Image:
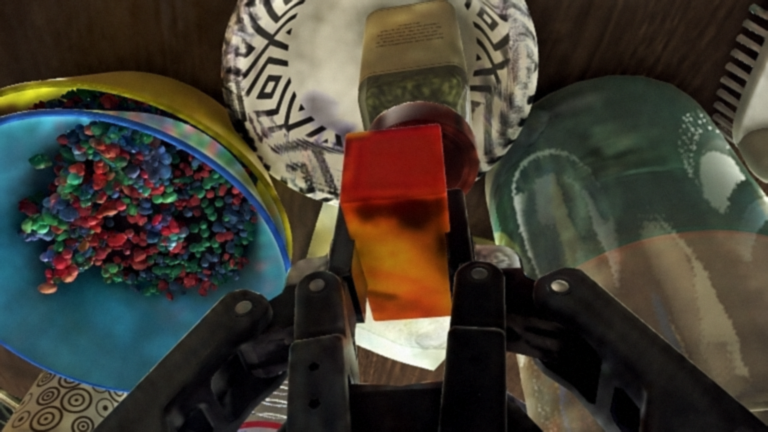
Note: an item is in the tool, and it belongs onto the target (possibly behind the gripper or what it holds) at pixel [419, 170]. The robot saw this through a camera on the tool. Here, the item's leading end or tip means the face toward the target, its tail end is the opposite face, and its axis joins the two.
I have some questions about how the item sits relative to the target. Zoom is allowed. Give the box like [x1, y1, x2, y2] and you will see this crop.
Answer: [260, 60, 520, 320]
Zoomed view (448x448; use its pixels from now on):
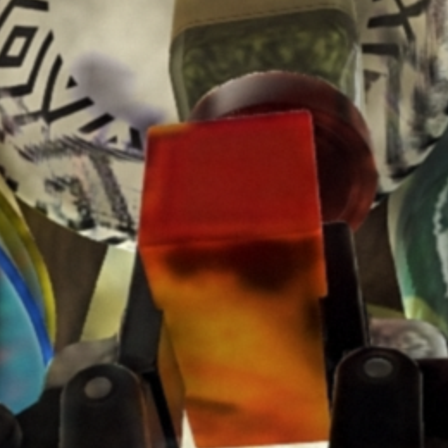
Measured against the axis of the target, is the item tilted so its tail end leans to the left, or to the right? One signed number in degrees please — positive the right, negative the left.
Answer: 1
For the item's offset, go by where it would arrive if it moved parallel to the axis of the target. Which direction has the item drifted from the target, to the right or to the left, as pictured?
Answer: It has drifted to the left.
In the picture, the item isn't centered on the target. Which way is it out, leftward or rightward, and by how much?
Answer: Leftward, 5.8 mm
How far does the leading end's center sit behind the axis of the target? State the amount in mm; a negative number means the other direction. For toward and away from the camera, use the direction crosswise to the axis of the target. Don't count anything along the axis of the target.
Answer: -6.8
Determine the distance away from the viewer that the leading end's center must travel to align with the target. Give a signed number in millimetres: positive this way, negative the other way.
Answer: 6.8
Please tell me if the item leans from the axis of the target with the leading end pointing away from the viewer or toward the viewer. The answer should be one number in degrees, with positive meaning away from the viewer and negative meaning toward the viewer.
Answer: -5
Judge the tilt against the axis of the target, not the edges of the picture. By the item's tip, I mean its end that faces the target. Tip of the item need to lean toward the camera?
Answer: No
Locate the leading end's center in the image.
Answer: (247, 235)
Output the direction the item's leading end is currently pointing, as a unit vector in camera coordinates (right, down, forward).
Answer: [0.01, -0.73, 0.68]
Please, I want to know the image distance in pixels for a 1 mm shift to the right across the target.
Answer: 4.6
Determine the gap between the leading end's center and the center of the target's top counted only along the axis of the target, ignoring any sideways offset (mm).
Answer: 23.4
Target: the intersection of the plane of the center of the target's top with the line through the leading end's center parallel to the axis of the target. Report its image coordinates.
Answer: (247, 164)
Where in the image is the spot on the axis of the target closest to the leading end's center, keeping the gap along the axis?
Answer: (278, 261)
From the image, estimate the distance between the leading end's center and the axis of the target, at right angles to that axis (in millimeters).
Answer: 8.9
